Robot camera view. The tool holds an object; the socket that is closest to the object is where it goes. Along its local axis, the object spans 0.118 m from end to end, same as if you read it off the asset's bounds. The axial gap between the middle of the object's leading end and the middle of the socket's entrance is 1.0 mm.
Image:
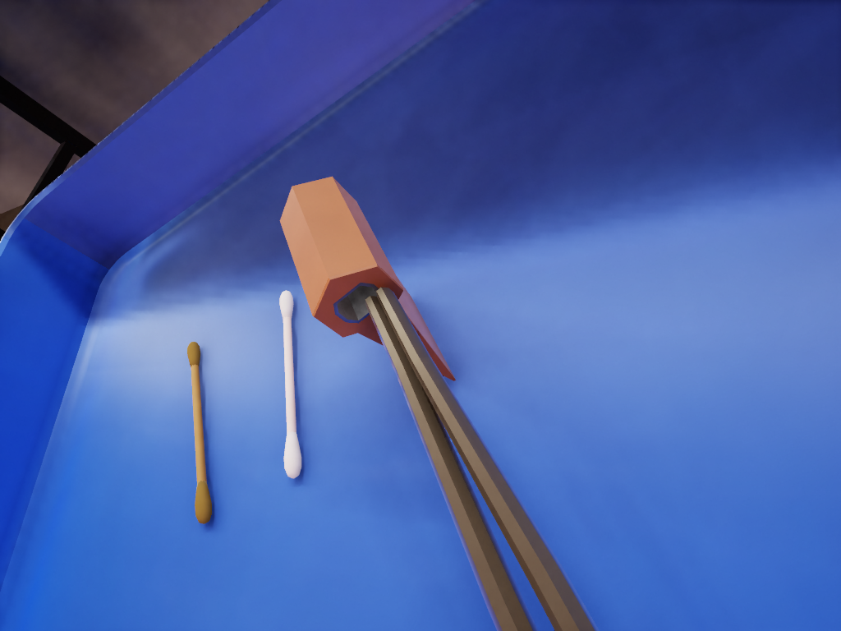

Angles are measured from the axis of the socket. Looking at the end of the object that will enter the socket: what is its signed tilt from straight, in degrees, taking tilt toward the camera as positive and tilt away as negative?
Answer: 2°
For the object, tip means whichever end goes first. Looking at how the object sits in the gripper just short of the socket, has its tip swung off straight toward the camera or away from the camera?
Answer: Its tip has swung 2° toward the camera.
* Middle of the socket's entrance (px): (359, 303)
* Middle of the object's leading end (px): (379, 298)
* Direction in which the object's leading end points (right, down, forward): [-0.38, -0.68, 0.63]
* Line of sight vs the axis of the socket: 44°
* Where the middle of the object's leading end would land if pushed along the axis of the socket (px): (378, 295)
